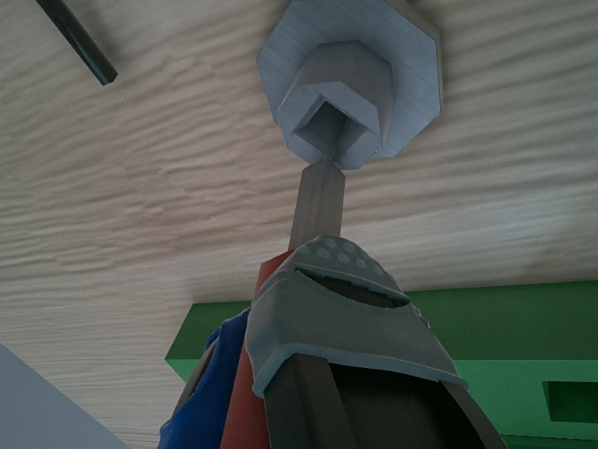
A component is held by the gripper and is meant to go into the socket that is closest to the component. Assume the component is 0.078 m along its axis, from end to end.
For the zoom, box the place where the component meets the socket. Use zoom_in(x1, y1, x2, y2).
zoom_in(200, 80, 400, 280)
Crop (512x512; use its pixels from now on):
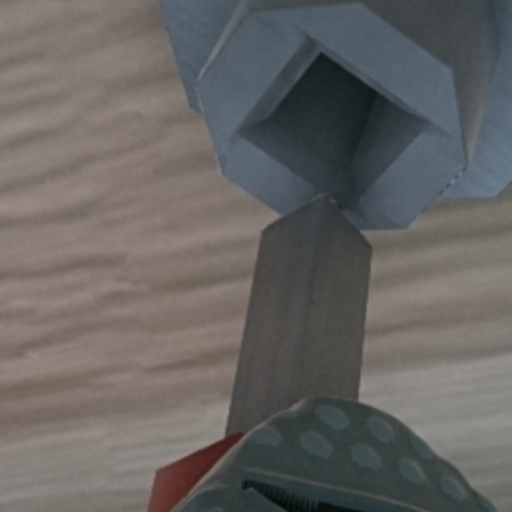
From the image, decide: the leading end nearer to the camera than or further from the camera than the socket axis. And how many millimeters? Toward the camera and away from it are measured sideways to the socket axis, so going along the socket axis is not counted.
further, 8.6 mm
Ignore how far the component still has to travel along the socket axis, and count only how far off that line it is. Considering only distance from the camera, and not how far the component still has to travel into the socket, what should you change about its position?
Move it closer to the camera
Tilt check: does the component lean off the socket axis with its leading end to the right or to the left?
left
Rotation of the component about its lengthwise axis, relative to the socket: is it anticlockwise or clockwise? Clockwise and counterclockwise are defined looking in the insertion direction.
clockwise
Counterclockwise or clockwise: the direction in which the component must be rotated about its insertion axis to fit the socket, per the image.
counterclockwise
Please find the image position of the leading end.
(318, 226)
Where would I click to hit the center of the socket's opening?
(330, 126)
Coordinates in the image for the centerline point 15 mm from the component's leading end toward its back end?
(303, 338)
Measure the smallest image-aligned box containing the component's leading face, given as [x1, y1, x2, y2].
[265, 183, 372, 266]
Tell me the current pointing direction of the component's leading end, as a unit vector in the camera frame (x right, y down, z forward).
[0.12, -0.71, 0.69]
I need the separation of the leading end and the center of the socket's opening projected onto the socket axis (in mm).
3.3 mm
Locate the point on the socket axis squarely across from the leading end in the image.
(321, 147)
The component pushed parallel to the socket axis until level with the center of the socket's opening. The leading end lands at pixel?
(326, 205)
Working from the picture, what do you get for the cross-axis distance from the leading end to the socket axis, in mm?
8.9 mm
